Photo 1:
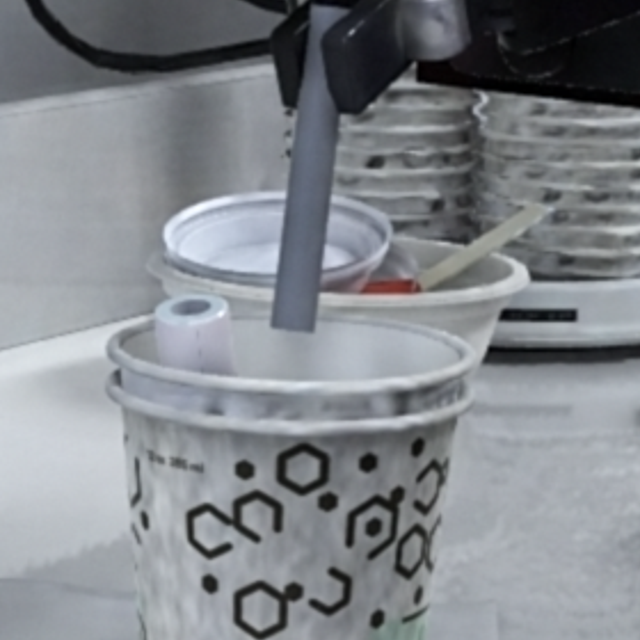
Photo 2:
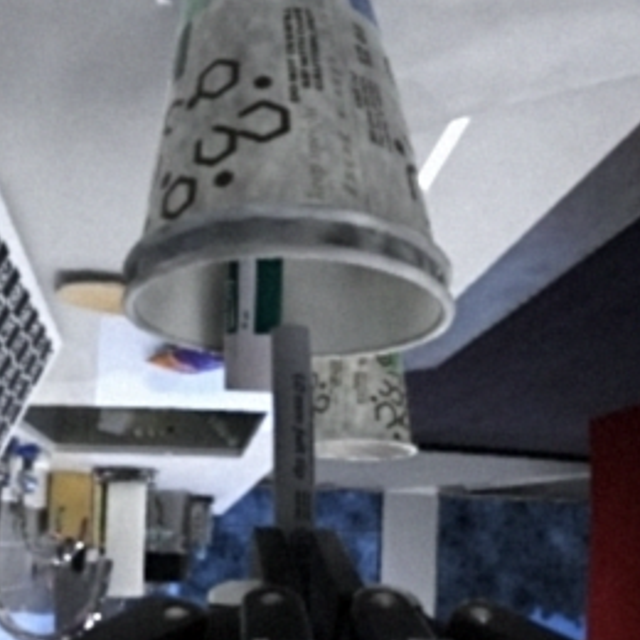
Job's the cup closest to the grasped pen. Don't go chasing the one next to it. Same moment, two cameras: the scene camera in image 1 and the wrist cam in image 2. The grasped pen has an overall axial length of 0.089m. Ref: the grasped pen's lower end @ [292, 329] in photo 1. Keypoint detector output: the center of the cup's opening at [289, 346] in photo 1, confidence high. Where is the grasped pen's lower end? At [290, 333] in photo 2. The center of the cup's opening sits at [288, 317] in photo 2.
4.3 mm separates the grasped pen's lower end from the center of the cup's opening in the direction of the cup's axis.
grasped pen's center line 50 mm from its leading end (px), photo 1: [317, 125]
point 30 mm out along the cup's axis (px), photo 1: [294, 225]
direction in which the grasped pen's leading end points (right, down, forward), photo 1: [-0.12, 0.99, 0.06]
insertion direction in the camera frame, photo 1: [-0.02, 0.98, 0.18]
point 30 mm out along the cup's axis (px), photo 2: [287, 426]
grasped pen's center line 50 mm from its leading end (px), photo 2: [293, 515]
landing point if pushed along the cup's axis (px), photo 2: [290, 318]
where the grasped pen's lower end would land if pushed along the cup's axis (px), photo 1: [291, 347]
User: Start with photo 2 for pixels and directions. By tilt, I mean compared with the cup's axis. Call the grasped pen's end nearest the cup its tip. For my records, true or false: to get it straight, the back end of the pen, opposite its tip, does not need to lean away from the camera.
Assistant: False
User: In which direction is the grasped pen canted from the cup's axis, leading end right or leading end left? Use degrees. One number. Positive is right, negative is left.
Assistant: -2
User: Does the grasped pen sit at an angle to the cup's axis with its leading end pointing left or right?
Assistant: left
